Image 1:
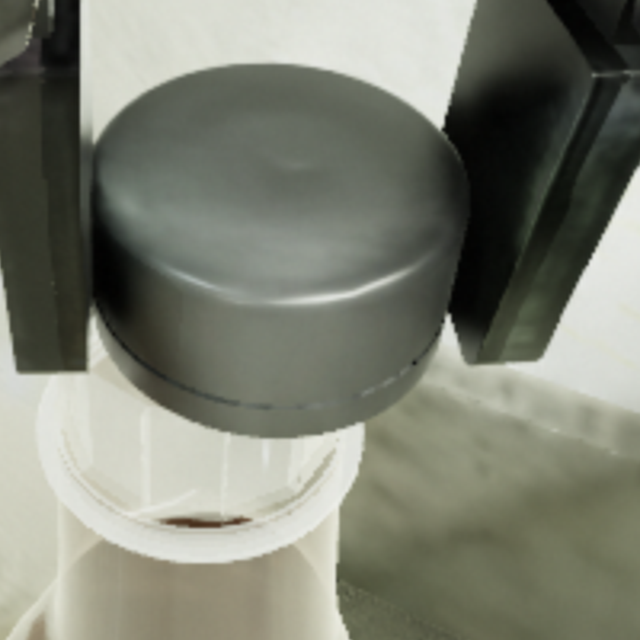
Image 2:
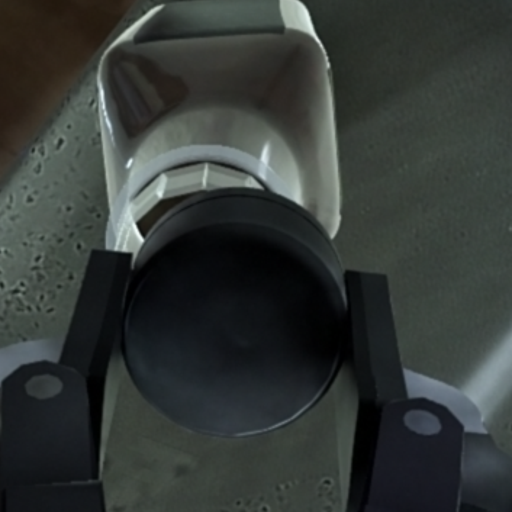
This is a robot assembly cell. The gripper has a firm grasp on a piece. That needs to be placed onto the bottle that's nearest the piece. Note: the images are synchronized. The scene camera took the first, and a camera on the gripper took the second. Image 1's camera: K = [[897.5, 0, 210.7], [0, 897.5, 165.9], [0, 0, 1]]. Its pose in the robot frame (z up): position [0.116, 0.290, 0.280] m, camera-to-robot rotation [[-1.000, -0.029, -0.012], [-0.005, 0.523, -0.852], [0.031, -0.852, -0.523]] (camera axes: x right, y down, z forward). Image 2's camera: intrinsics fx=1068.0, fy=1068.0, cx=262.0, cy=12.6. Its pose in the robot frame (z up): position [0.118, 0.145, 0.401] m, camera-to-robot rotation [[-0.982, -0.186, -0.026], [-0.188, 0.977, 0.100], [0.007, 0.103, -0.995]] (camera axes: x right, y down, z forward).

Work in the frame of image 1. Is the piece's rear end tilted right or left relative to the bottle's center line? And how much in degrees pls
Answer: right, 1°

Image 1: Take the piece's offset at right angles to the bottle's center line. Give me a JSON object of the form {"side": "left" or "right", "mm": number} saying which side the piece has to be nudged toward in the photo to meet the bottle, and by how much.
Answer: {"side": "left", "mm": 6.8}

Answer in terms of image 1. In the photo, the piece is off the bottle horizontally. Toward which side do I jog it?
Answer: The left side

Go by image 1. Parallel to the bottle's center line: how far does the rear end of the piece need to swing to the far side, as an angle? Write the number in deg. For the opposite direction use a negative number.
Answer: 5

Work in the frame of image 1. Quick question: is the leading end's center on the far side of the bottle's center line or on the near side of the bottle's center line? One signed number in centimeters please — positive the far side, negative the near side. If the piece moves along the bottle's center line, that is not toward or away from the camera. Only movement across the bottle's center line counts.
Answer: -0.02
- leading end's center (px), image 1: (266, 291)
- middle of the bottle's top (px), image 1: (204, 309)
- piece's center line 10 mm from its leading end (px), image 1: (274, 221)
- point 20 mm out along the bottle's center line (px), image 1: (209, 155)
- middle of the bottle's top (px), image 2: (201, 272)
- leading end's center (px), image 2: (237, 288)
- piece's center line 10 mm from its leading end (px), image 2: (236, 314)
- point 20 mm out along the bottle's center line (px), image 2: (195, 314)
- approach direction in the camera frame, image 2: [-0.01, -0.10, 0.99]
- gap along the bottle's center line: 0.33 cm
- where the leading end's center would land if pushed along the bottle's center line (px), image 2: (237, 281)
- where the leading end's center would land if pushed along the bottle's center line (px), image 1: (264, 313)
